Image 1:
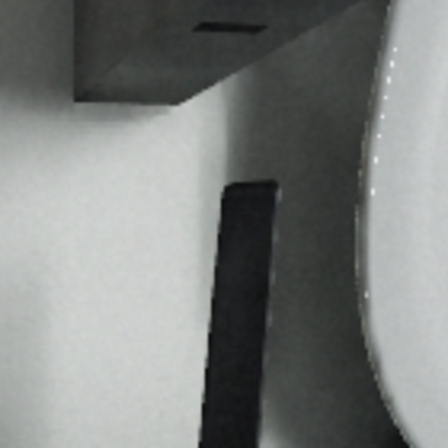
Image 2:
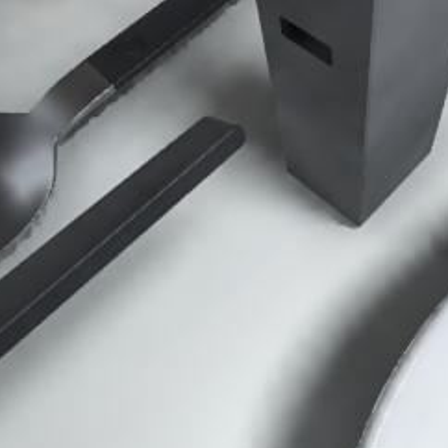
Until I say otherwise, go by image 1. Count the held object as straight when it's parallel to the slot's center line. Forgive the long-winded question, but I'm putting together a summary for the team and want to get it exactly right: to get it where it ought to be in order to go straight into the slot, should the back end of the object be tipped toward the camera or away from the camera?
Away
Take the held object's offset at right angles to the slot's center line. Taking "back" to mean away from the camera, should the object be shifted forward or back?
back
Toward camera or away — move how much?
2 mm away from the camera.
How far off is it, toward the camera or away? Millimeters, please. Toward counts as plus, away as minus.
+2 mm
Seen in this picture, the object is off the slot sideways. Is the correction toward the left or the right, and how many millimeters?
Toward the left, 5 mm
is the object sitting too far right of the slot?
yes
